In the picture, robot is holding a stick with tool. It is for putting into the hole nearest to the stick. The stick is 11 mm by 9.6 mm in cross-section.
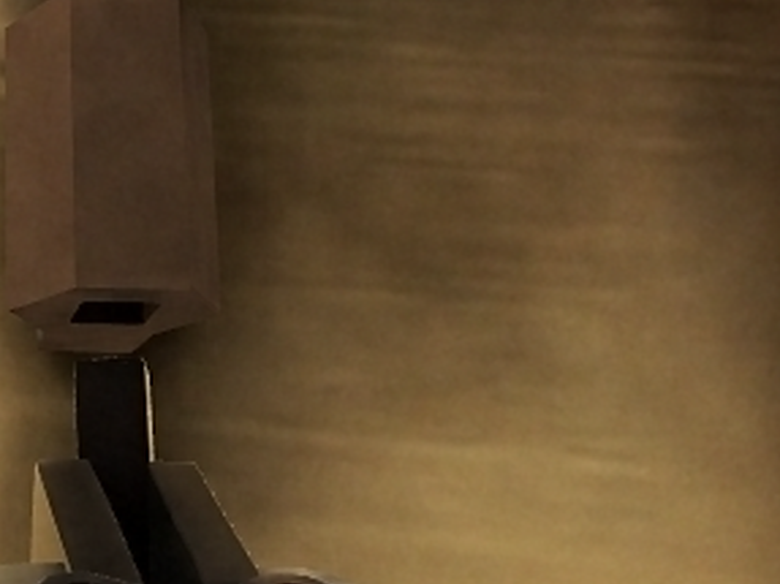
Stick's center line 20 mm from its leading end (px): (118, 509)

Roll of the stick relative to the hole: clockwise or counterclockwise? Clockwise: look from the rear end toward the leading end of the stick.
Counterclockwise

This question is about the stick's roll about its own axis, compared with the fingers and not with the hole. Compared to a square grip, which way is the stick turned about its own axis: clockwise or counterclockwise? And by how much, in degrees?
Counterclockwise, 15°
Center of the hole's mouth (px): (113, 313)
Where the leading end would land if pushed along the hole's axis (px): (110, 313)

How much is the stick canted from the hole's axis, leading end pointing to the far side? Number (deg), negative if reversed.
-1
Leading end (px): (111, 364)

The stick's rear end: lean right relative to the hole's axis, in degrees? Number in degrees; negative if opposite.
1
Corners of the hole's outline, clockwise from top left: (82, 301), (162, 302), (143, 325), (68, 323)

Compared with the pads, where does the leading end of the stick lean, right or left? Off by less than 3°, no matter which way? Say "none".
none

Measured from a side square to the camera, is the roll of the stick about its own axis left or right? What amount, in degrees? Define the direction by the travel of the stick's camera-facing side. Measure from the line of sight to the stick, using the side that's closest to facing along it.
Left, 5°
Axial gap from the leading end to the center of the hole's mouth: 7 mm
